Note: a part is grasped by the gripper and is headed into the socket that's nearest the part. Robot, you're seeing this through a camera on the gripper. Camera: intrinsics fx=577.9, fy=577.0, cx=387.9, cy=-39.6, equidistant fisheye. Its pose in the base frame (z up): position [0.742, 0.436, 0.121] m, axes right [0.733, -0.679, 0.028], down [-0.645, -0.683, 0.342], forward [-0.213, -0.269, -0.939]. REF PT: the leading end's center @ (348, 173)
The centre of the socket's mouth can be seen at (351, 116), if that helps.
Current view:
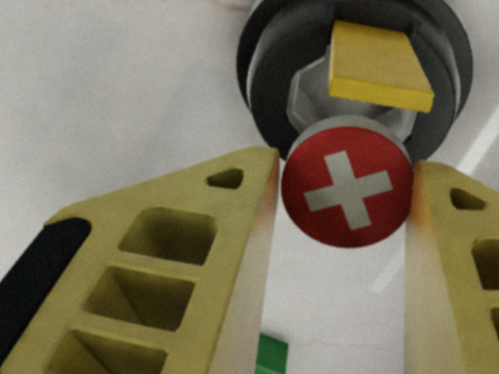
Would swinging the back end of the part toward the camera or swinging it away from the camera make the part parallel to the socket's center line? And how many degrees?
Away, 20 degrees

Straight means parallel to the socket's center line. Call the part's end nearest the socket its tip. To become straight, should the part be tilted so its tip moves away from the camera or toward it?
It should be tilted so its tip moves toward the camera.

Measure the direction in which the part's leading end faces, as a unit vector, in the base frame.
[-0.25, -0.22, -0.94]

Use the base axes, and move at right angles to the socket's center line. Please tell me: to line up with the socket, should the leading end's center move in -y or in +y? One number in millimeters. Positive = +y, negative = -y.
0

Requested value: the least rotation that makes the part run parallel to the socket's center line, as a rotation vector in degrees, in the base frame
[13, -15, 0]

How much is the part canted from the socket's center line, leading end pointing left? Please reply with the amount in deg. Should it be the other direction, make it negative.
1

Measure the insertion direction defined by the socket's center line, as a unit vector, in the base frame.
[0.00, 0.00, -1.00]

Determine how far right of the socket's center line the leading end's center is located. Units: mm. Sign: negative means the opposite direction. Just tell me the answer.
0

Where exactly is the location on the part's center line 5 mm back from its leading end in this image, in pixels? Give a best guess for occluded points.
(348, 184)

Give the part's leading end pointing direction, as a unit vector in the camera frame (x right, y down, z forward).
[-0.06, -0.01, 1.00]

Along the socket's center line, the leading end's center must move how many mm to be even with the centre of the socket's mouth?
18 mm

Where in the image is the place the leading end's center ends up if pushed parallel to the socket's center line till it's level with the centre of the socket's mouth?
(351, 116)

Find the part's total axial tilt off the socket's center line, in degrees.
20 degrees
